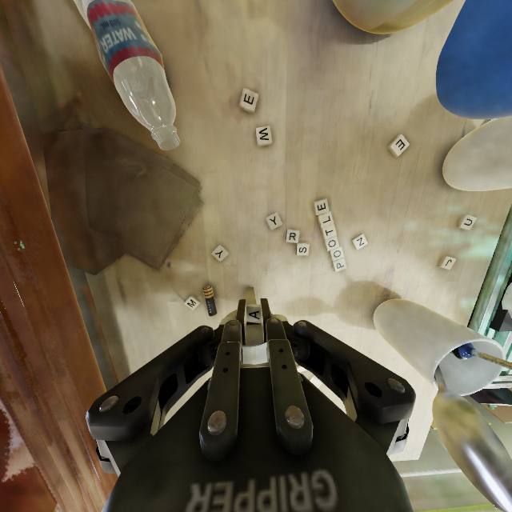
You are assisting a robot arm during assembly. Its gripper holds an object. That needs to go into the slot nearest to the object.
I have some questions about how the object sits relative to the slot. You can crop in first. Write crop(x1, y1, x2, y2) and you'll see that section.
crop(210, 280, 310, 380)
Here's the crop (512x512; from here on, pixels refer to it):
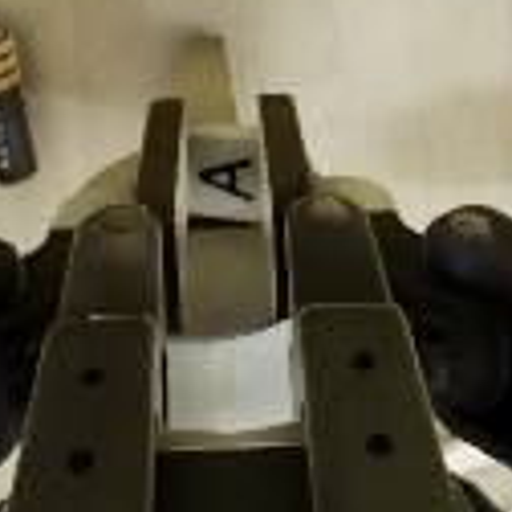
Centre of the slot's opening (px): (201, 219)
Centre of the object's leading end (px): (227, 212)
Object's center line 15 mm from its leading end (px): (225, 148)
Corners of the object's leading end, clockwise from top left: (184, 200), (275, 209), (271, 226), (178, 215)
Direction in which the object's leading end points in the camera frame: [0.02, 0.96, 0.27]
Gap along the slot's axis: 0.0035 m
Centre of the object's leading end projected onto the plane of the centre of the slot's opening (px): (227, 227)
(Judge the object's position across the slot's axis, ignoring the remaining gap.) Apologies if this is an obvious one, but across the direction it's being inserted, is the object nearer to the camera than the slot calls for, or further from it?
nearer
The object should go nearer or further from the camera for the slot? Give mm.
Further, 3.1 mm.
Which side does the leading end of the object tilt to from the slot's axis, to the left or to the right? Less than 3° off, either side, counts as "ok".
ok
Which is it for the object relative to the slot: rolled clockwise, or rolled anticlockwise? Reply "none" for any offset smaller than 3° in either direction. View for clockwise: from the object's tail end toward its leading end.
Clockwise
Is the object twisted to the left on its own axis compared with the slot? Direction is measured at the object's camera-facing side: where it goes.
Yes
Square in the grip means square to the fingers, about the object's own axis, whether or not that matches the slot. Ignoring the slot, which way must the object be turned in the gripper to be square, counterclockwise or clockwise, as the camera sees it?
It must be turned counterclockwise in the gripper.
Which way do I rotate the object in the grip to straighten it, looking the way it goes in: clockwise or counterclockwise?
counterclockwise
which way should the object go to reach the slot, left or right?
left
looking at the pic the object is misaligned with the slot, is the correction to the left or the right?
to the left
